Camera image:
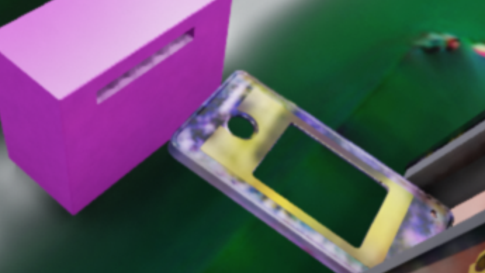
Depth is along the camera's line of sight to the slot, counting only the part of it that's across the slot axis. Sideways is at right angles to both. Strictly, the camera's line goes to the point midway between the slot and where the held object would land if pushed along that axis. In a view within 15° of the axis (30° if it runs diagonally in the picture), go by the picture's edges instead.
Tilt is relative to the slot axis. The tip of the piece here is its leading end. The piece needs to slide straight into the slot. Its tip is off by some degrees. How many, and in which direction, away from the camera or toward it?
12 degrees, toward the camera.
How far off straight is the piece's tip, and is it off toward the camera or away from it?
12°, toward the camera
